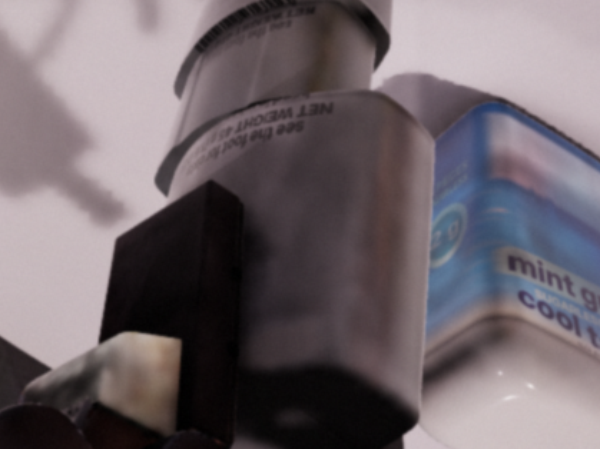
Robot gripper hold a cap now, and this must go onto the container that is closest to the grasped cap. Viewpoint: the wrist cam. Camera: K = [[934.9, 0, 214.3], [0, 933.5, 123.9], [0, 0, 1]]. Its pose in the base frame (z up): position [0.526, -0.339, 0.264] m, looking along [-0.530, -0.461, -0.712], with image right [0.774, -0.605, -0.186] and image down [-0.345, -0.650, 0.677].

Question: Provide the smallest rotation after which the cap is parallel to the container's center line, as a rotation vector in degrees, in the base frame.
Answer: [-5, 4, 0]
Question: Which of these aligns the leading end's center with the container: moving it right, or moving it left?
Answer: left
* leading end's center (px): [296, 164]
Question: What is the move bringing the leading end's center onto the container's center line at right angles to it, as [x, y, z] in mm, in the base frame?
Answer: [-10.7, -1.3, 0.0]
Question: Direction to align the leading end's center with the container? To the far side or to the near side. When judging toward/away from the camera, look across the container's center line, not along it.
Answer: far side
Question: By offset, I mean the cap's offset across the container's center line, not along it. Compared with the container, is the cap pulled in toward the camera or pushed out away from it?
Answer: Pulled in
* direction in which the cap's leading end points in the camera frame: [0.18, -0.76, 0.63]
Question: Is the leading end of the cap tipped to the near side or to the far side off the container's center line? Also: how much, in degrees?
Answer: near side, 7 degrees
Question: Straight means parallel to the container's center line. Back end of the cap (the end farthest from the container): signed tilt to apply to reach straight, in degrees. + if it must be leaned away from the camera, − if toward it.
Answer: -7°
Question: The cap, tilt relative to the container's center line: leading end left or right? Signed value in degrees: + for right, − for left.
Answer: -1
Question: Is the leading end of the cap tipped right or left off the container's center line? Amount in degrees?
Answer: left, 1 degree
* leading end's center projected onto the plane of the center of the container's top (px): [300, 142]
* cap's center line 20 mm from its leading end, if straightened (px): [280, 257]
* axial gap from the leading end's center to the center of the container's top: 5.4 mm
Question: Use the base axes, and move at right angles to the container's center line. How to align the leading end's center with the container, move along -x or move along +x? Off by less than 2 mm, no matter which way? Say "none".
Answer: -x
